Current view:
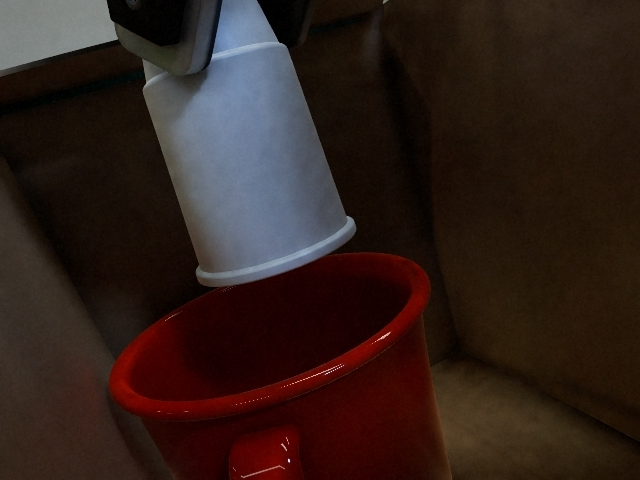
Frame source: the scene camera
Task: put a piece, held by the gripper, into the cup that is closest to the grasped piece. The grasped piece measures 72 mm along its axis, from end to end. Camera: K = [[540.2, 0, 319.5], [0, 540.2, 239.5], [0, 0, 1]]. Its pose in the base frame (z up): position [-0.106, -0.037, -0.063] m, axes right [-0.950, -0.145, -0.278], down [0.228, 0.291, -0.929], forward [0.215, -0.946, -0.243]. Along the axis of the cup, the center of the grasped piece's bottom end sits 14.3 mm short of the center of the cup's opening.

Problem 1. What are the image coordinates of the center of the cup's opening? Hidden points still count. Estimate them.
(268, 312)

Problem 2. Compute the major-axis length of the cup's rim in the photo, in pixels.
305 px

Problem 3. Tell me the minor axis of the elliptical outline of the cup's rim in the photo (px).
105 px

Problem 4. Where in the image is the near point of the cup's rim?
(285, 378)

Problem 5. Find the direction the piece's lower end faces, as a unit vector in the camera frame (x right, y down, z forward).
[0.29, 0.93, 0.22]

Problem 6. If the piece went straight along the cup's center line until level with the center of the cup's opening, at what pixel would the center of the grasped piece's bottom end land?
(293, 302)

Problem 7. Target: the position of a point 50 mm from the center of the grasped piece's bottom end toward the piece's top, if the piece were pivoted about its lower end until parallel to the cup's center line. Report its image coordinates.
(220, 75)

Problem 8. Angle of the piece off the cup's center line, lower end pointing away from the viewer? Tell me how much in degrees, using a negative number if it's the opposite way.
-1

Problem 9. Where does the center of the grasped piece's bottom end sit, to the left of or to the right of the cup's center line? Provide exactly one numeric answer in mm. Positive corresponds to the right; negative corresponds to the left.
+7.6

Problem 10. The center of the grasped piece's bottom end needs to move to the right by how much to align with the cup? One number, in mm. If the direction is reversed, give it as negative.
-7.6

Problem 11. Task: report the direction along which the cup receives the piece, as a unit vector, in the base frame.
[0.00, 0.00, -1.00]

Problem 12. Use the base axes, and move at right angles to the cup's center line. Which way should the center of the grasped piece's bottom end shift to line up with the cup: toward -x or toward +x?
+x

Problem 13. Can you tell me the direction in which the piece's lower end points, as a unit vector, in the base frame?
[-0.02, 0.02, -1.00]

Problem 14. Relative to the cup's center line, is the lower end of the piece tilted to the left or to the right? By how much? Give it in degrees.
Right, 1°

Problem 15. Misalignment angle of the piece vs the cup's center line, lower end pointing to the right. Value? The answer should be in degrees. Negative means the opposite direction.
+1

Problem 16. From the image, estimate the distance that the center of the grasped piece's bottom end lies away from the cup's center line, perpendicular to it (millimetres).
7.7 mm
